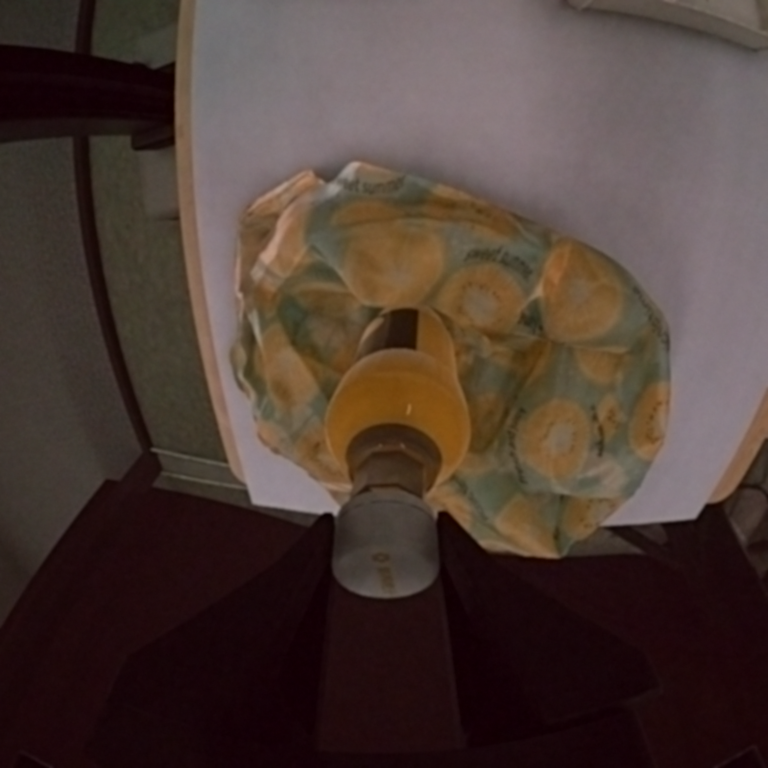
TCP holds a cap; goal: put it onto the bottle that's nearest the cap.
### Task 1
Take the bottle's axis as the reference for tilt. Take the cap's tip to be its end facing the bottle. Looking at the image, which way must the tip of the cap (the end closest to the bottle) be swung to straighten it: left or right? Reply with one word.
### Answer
right

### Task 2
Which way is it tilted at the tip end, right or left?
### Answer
left

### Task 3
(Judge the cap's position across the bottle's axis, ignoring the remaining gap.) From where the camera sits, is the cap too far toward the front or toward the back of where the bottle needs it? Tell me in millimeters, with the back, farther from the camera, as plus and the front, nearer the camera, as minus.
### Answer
-2 mm

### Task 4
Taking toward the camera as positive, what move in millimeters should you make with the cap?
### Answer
-2 mm
